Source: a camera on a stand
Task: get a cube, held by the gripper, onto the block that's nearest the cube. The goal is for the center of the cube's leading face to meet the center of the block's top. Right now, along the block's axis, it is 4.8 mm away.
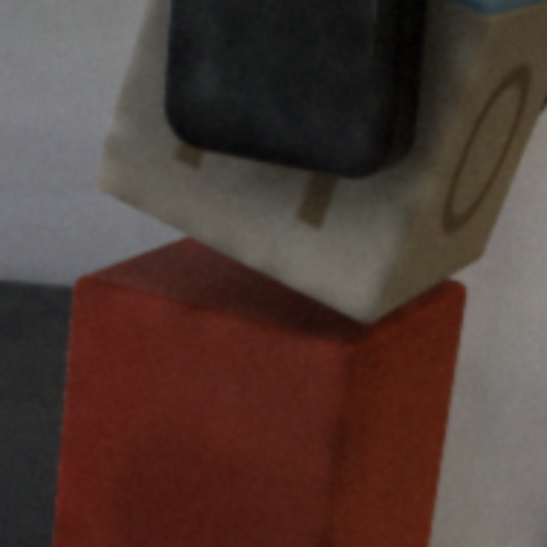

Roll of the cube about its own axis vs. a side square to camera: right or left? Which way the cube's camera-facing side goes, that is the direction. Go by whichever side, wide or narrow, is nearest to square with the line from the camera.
left

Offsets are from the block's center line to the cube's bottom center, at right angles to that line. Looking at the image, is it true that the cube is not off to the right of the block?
No

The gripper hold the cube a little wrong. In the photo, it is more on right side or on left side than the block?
Right side

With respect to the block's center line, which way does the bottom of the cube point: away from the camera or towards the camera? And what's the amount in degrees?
away, 5 degrees

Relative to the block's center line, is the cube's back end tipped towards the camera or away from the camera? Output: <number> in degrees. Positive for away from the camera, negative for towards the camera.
-5

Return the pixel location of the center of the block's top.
(278,278)

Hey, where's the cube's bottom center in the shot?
(293,227)

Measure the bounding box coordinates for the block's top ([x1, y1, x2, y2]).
[67, 219, 474, 348]

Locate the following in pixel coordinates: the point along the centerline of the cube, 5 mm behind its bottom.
(310,181)

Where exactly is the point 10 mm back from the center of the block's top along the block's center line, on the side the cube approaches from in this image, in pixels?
(290,178)

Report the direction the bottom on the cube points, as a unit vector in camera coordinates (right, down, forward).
[-0.32, 0.86, 0.40]

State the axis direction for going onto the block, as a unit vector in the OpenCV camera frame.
[-0.12, 0.94, 0.33]

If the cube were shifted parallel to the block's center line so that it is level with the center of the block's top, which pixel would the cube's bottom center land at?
(288,274)
